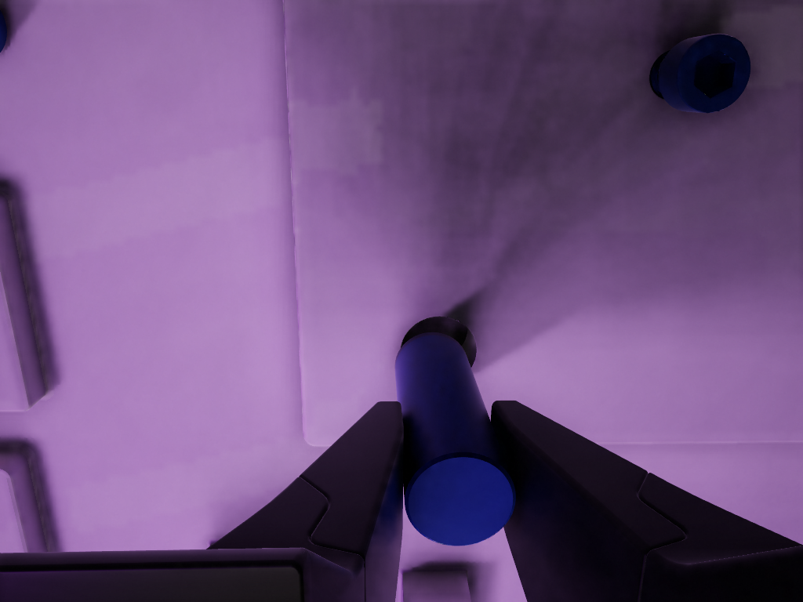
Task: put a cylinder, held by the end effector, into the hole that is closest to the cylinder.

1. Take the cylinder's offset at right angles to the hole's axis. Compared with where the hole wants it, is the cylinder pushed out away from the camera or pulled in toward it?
Pushed out

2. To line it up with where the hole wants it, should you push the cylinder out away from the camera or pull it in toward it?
Pull in

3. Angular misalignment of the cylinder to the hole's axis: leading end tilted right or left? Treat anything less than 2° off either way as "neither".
neither

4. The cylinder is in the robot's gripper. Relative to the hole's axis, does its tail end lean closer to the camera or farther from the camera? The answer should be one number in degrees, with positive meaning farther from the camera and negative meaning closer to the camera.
-1

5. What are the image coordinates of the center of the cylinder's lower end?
(431, 365)

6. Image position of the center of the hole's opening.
(438, 352)

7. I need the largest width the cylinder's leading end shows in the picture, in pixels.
73 px

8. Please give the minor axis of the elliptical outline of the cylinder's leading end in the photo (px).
66 px

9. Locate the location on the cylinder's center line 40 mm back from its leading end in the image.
(450, 468)

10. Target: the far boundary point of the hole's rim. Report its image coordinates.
(445, 385)

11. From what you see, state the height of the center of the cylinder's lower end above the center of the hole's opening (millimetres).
2.2 mm

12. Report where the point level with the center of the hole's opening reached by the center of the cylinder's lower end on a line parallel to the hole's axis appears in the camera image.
(430, 361)

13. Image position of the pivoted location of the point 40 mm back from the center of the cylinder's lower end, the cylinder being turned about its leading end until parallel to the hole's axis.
(451, 473)
